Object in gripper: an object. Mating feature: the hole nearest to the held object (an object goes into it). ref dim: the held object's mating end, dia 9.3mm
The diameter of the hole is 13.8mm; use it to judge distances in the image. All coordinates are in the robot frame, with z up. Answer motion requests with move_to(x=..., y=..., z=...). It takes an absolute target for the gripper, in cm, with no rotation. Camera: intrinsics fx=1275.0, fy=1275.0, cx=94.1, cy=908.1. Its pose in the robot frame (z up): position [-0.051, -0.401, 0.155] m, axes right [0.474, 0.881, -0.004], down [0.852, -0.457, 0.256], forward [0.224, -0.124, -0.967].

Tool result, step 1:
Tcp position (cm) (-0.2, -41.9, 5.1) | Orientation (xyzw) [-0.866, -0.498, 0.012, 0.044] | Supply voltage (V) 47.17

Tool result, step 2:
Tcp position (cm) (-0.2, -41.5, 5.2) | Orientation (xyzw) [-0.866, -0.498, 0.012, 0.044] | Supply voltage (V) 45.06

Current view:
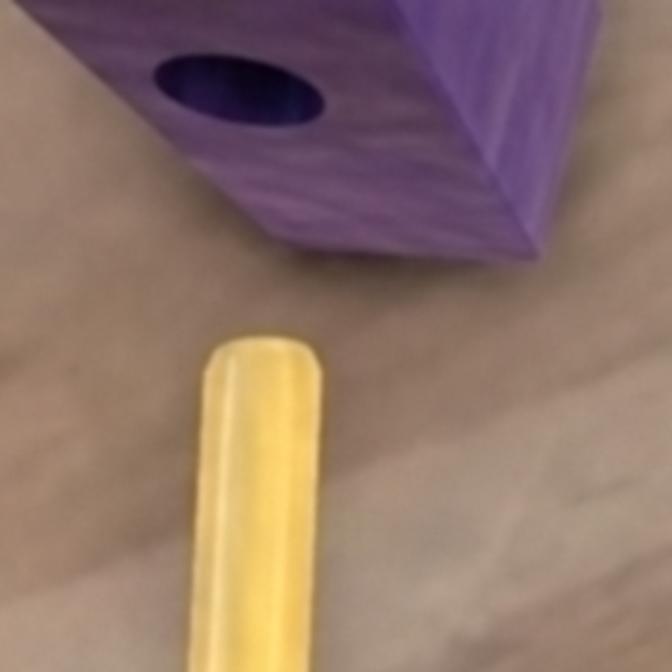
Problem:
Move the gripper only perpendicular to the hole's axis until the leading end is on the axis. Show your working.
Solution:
Now at (-0.2, -41.5, 5.2)
Move by (-0.4, -0.4, -0.5)
x: -0.2 - 0.4 = -0.6
y: -41.5 - 0.4 = -41.9
z: 5.2 - 0.5 = 4.7
So: move_to(x=-0.6, y=-41.9, z=4.7)
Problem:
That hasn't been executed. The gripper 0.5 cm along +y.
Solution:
move_to(x=-0.2, y=-41.0, z=5.2)
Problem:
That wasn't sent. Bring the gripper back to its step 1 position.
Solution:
move_to(x=-0.2, y=-41.9, z=5.1)
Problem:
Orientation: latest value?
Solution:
[-0.866, -0.498, 0.012, 0.044]
